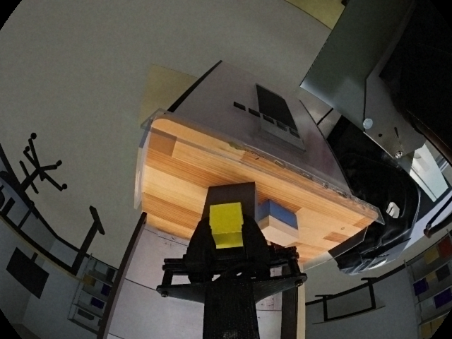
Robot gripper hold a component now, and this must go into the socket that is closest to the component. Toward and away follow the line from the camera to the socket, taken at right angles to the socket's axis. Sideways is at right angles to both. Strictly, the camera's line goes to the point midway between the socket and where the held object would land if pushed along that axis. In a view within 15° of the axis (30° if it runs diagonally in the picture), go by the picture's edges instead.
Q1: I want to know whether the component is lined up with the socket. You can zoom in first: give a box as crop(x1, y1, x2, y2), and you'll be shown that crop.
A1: crop(170, 180, 270, 280)
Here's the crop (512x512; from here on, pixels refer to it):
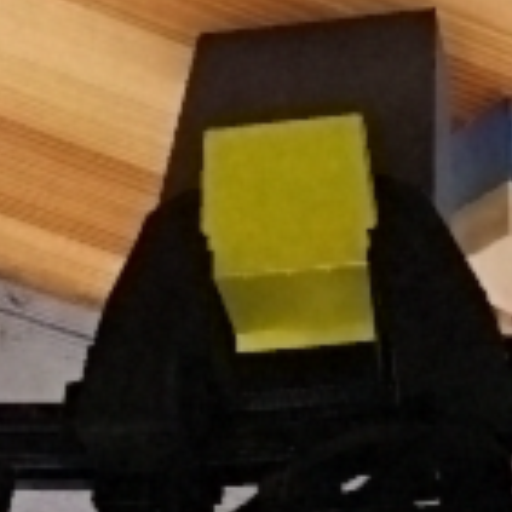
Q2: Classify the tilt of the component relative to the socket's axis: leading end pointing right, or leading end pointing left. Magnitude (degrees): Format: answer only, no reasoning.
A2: 7° left
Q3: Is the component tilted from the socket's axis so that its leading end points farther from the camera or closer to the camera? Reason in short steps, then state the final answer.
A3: If it were straight, the component would be seen about 33° from end-on
It's seen about 29° from end-on
Its back end leans 33 - 29 = 4° closer to the camera, so its leading end points farther from the camera
So: Farther
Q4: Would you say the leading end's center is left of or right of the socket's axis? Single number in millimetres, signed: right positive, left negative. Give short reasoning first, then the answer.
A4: Leading end at (305, 276), socket at (268, 291)
Gap along the axis ≈ 6.0 mm
Pushed straight in, it lands at (313, 291)
Its miss has a component of 39.7 px right
Scale that way ≈ 5.2 px/mm
Offset = 39.7 / 5.2 = 7.6 mm
So: 7.6
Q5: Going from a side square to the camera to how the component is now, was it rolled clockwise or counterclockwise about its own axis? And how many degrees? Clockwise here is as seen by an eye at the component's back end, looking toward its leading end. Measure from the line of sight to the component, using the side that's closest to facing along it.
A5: 8° clockwise
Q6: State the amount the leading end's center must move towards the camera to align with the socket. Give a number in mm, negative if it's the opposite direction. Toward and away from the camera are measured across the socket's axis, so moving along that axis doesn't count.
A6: -4.9
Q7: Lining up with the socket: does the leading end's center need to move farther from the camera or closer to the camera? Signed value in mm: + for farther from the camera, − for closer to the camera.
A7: 4.9
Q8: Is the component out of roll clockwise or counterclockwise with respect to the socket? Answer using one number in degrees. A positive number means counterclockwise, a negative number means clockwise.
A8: 8
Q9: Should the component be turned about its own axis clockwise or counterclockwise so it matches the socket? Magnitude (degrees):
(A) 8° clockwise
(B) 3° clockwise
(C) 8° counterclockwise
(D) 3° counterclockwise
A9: A
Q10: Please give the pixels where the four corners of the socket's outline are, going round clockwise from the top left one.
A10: (210, 228), (346, 222), (333, 360), (186, 360)
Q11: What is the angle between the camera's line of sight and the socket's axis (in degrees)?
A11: 33
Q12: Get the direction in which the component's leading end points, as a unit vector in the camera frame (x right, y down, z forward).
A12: [0.12, 0.74, 0.66]
